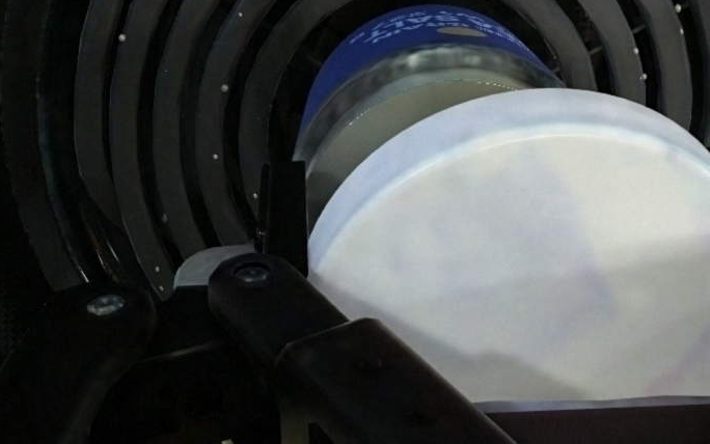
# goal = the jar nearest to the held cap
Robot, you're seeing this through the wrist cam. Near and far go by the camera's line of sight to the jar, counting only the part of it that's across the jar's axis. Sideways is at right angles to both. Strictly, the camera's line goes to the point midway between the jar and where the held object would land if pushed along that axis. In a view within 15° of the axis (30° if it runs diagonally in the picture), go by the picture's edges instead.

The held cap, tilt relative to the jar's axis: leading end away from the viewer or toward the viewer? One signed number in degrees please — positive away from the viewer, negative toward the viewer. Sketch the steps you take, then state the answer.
If it were straight, the held cap would be seen about 24° from end-on
It's seen about 38° from end-on
Its back end leans 38 - 24 = 14° away from the viewer, so its leading end points toward the viewer
Final answer: -14

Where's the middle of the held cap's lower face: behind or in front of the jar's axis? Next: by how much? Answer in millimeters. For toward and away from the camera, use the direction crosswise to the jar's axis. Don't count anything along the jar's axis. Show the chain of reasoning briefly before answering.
Leading end at (516, 286), jar at (455, 238)
Gap along the axis ≈ 29.1 mm
Pushed straight on, it lands at (490, 224)
Its miss has a component of 1.7 px toward the viewer
Scale that way ≈ 5.19 px/mm
Offset = 1.7 / 5.19 = 0.3 mm
Final answer: 0.3 mm in front

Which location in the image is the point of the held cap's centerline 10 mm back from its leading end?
(532, 328)

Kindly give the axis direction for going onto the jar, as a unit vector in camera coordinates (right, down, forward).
[0.04, -0.29, 0.96]

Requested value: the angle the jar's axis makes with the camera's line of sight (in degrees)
20

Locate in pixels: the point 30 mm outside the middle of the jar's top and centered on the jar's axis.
(476, 305)

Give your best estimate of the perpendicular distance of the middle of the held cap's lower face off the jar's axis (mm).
6.7
